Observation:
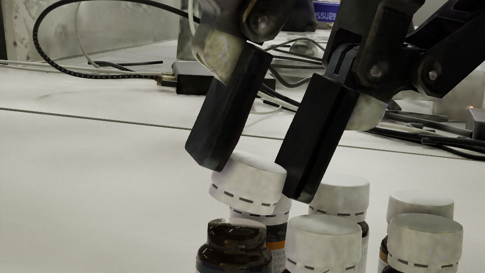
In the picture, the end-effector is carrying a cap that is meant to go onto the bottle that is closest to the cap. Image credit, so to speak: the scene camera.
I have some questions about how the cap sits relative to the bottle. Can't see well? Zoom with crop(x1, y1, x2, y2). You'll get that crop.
crop(170, 120, 310, 260)
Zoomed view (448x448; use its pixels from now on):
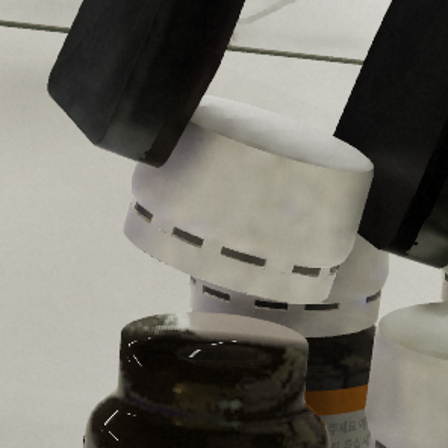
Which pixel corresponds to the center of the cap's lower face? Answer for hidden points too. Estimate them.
(225, 262)
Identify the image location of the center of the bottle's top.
(214, 338)
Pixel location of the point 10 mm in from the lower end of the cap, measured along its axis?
(257, 164)
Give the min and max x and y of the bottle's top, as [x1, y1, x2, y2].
[120, 312, 309, 366]
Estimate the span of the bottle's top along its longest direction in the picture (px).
189 px
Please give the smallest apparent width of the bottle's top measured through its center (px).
53 px
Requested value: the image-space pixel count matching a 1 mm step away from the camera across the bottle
2.9
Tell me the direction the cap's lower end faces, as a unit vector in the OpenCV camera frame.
[-0.31, 0.94, 0.15]
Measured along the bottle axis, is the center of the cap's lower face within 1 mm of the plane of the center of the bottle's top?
No
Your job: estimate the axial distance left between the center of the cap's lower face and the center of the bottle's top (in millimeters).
8 mm
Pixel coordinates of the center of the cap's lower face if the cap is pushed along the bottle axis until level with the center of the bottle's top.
(219, 345)
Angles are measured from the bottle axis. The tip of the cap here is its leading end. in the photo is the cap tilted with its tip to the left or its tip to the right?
left
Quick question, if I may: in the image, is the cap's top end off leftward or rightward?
It is off 14° rightward.
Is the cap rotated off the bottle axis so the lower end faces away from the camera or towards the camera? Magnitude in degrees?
Towards, 1°
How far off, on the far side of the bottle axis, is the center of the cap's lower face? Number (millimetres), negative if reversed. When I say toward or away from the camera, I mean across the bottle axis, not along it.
-2
